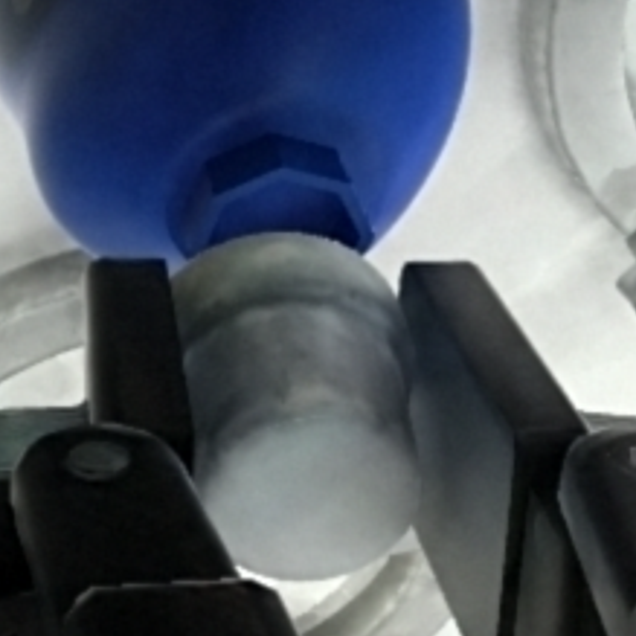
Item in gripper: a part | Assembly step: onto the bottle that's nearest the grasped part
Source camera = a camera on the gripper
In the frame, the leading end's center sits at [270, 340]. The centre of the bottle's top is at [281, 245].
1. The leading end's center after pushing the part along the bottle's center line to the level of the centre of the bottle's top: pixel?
[234, 208]

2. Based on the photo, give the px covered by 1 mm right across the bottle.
9.6

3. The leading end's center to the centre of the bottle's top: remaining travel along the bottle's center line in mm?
21 mm

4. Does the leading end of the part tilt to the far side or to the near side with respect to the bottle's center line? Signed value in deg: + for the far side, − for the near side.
6

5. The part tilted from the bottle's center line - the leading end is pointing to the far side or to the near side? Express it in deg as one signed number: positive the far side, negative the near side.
6

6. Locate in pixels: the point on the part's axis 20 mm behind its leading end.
[304, 473]

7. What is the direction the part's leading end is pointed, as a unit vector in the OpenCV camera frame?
[0.01, -0.48, 0.88]

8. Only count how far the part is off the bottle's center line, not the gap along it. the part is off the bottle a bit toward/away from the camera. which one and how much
toward, 6 mm

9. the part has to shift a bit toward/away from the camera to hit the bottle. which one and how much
away, 6 mm

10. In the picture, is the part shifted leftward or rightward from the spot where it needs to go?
It's shifted leftward.

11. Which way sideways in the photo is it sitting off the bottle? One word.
left
